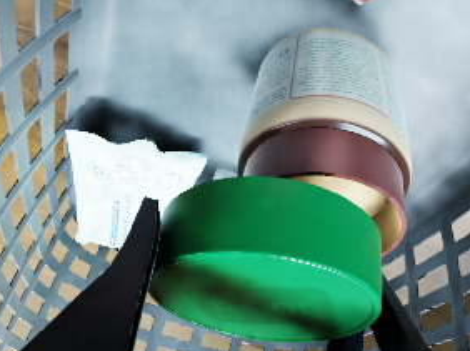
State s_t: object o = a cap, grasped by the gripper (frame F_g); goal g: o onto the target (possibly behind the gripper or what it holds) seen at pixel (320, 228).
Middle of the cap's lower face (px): (269, 246)
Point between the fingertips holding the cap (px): (264, 248)
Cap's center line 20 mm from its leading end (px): (261, 308)
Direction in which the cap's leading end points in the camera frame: [0.15, -0.82, 0.55]

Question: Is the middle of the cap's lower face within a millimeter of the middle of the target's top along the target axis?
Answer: No
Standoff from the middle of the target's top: 15 mm
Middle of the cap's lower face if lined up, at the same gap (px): (316, 266)
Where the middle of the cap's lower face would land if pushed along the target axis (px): (275, 207)

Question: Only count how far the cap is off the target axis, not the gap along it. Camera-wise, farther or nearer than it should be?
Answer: Nearer

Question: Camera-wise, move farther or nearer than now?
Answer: Farther

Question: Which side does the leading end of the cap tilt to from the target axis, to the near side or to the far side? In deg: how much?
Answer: 0°

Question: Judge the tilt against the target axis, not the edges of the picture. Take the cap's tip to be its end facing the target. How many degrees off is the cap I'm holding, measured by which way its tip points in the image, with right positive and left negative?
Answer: -2°

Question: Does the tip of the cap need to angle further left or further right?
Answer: Further right

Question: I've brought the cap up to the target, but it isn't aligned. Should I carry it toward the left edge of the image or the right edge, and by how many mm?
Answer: The right edge, 16 mm

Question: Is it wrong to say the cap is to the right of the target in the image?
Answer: Yes
